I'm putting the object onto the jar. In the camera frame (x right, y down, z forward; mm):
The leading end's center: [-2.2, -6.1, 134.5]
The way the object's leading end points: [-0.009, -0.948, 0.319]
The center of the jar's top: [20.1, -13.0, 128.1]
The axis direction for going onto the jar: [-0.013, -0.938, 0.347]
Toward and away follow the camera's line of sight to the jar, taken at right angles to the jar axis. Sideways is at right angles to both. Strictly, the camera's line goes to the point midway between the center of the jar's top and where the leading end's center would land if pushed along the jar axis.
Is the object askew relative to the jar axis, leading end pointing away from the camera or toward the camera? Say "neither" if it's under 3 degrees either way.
neither

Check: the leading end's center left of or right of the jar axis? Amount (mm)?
left, 23.0 mm

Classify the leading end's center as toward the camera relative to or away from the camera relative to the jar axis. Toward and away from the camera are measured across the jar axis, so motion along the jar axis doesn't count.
away
